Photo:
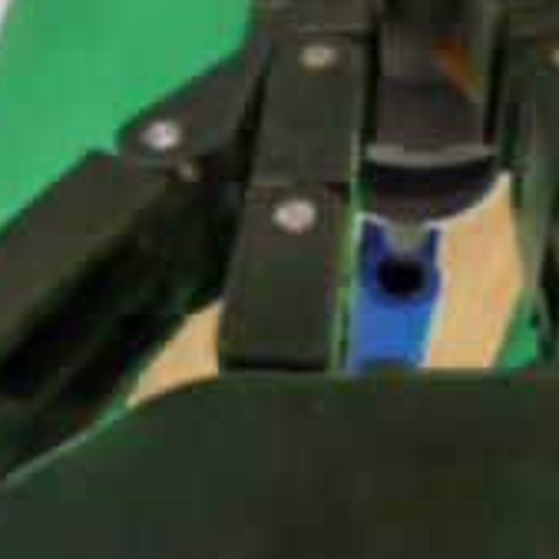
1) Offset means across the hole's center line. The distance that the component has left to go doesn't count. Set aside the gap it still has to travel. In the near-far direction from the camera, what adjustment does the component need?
Move it nearer the camera.

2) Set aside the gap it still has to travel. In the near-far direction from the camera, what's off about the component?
It's too far from the camera.

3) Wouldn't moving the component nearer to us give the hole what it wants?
Yes

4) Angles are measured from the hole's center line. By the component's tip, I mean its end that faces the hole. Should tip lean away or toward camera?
toward

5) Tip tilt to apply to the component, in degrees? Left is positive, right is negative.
+5°

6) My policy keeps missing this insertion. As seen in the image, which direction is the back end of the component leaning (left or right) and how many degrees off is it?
Left, 5 degrees
